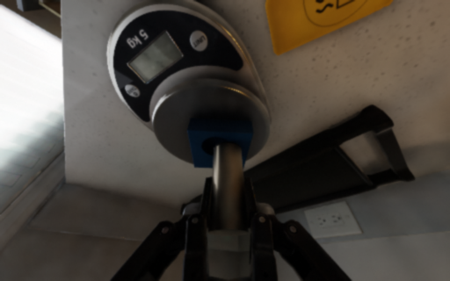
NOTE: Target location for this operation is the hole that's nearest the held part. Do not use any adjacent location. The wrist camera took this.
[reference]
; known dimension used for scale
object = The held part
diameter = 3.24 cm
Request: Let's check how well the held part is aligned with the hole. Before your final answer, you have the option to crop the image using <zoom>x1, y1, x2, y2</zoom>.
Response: <zoom>150, 100, 290, 240</zoom>
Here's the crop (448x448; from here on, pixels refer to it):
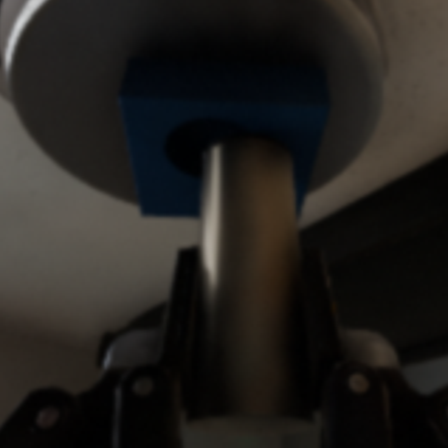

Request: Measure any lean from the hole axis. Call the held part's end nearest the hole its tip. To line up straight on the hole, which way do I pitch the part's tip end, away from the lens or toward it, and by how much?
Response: Away from the lens, 2°

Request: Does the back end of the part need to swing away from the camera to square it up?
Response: No

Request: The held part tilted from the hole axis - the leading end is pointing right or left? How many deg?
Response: Left, 1°
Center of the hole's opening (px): (212, 151)
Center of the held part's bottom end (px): (247, 161)
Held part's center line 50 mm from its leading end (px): (248, 299)
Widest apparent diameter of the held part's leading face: 89 px
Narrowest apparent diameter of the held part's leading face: 54 px
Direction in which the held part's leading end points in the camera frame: [0.00, -0.76, 0.65]
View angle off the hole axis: 50°
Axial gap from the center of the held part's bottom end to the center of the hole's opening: 1.5 mm
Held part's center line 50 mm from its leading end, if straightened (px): (246, 297)
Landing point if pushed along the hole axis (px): (247, 158)
